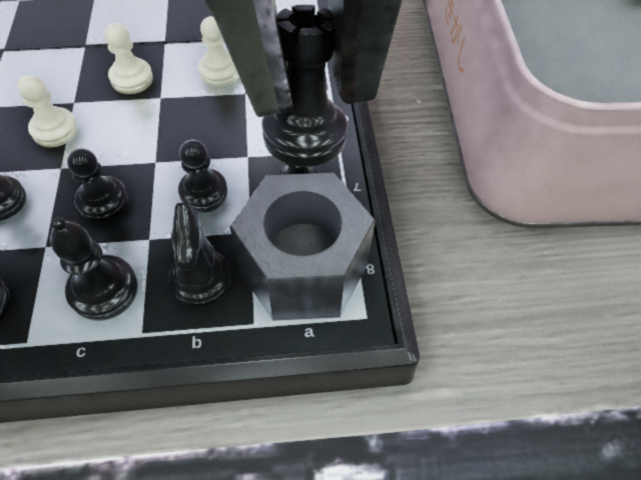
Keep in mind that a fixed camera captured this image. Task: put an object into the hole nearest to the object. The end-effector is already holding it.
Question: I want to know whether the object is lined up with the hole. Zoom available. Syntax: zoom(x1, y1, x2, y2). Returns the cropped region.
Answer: zoom(120, 0, 490, 370)
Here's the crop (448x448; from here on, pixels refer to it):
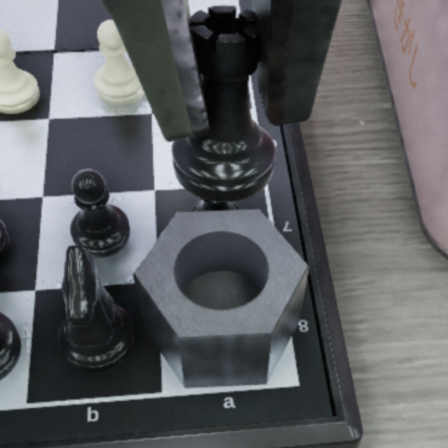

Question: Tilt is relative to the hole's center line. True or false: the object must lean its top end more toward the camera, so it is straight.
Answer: True

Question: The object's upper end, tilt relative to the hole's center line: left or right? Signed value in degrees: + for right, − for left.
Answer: 2

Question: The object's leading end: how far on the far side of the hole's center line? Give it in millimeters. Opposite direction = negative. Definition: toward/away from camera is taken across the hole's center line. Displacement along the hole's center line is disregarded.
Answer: -2.6

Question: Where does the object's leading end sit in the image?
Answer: (223, 171)

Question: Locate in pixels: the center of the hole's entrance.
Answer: (221, 269)

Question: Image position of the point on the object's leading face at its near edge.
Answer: (224, 203)

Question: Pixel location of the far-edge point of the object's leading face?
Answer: (222, 141)

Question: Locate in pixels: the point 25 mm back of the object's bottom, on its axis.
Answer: (226, 36)

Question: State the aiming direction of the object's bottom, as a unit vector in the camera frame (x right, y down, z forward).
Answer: [-0.04, 0.66, 0.75]

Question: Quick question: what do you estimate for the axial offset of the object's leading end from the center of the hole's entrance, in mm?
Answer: 34.4 mm

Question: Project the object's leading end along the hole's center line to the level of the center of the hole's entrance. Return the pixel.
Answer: (224, 278)
